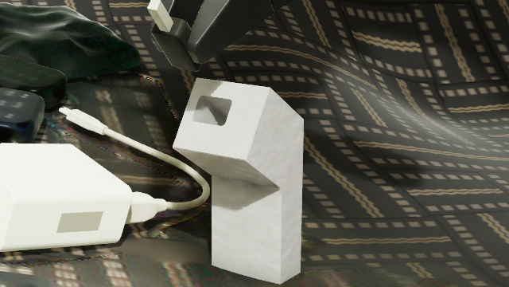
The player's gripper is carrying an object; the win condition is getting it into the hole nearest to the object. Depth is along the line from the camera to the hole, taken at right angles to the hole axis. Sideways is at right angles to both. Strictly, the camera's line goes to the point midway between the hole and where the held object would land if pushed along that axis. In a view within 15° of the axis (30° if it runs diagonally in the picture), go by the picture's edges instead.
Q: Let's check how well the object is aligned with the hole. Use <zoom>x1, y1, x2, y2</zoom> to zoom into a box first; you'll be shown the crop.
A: <zoom>100, 0, 290, 190</zoom>
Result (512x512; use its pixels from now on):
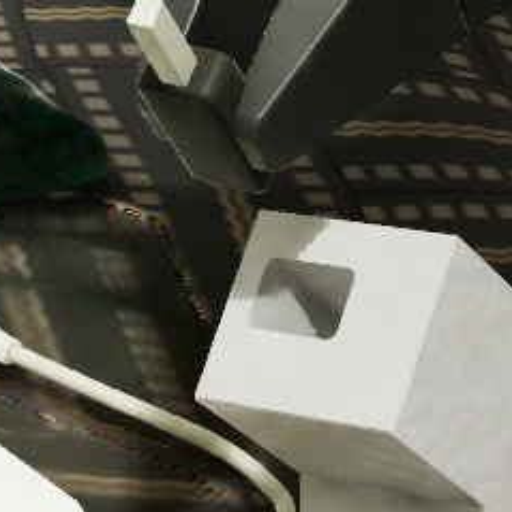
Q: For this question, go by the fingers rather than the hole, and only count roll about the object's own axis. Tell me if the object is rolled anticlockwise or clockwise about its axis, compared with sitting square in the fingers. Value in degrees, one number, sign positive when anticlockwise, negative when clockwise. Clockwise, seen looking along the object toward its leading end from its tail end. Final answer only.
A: 4
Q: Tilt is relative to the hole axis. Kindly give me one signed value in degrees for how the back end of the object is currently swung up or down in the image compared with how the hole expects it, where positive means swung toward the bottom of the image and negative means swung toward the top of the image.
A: -10°
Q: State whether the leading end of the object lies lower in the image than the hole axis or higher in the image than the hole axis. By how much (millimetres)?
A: Higher, 8 mm
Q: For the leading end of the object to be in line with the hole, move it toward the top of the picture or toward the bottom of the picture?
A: Down
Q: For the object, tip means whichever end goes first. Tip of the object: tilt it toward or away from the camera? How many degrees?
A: Toward, 7°
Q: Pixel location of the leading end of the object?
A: x=240, y=167
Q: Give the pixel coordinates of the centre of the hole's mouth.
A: x=301, y=298
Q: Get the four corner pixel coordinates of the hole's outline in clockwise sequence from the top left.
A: x=269, y=256, x=358, y=269, x=334, y=341, x=244, y=326
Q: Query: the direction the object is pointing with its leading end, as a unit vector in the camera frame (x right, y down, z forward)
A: [0.24, 0.43, 0.87]
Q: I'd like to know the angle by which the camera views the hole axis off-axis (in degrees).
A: 38°
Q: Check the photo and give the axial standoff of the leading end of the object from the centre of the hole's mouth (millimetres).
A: 21 mm
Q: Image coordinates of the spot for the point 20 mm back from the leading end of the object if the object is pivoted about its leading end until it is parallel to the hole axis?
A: x=159, y=96
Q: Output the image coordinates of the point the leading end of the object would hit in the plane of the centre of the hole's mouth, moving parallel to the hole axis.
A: x=317, y=233
